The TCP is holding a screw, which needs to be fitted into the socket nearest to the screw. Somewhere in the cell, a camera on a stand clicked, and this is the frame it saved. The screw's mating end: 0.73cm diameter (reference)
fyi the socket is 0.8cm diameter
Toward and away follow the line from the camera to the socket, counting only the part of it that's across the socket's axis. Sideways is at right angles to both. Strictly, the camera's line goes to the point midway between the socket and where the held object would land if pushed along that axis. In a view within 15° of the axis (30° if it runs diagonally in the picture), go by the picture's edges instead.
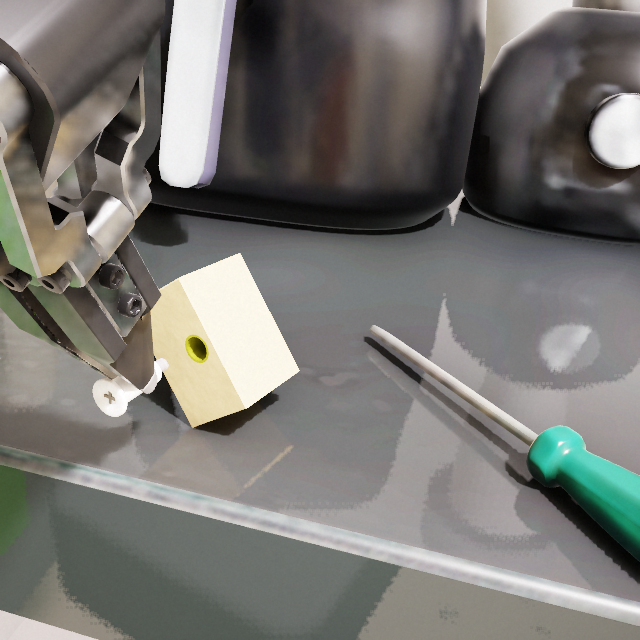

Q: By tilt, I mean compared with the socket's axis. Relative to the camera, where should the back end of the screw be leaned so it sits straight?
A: Away from the camera
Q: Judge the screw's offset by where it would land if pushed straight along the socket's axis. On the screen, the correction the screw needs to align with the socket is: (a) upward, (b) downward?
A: (b) downward
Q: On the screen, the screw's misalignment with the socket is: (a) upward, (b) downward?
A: (a) upward
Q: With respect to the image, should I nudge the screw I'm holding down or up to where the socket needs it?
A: down
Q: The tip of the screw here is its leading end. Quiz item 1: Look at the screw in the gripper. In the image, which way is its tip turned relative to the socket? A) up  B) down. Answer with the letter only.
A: A
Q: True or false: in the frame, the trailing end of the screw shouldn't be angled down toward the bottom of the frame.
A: True
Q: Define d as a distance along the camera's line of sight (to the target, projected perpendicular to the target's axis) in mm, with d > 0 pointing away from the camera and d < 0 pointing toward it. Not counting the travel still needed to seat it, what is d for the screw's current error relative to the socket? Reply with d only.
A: -3
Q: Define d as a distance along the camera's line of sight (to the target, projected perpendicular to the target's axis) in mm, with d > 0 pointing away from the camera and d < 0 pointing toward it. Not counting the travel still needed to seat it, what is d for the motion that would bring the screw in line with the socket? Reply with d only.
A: 3
